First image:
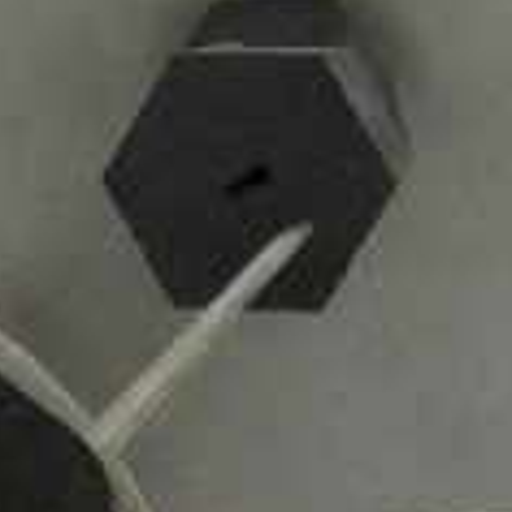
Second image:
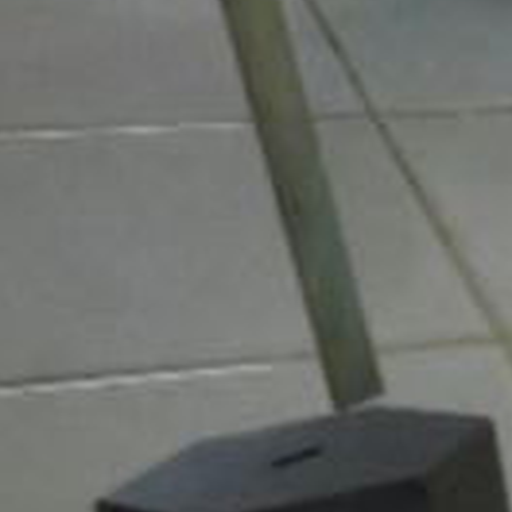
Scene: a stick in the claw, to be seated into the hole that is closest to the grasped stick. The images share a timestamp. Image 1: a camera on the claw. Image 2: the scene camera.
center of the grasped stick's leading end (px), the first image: (293, 235)
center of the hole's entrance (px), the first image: (247, 181)
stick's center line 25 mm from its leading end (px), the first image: (255, 275)
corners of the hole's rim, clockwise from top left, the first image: (223, 185), (263, 163), (271, 177), (231, 200)
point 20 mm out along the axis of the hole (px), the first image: (225, 197)
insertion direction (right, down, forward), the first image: [0.18, 0.02, 0.98]
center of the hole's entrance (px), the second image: (297, 457)
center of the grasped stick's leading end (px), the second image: (360, 401)
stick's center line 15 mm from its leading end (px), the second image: (314, 233)
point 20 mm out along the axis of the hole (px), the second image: (248, 236)
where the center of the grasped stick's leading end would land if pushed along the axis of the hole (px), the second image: (372, 457)
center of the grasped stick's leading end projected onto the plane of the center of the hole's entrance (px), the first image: (297, 230)

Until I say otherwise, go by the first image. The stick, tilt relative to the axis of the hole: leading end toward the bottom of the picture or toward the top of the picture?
up

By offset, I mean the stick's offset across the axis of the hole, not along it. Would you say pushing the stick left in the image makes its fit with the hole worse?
No

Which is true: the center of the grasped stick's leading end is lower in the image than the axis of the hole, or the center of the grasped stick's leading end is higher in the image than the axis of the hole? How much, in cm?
0.6 cm lower

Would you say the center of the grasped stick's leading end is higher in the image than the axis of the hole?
no

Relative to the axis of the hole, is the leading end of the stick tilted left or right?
right

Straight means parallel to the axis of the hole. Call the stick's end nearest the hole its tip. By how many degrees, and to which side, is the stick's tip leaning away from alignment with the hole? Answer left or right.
3.6 degrees, right

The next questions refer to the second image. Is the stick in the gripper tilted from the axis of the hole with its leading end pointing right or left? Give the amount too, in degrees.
3.4° right

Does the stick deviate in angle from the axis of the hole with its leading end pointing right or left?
right
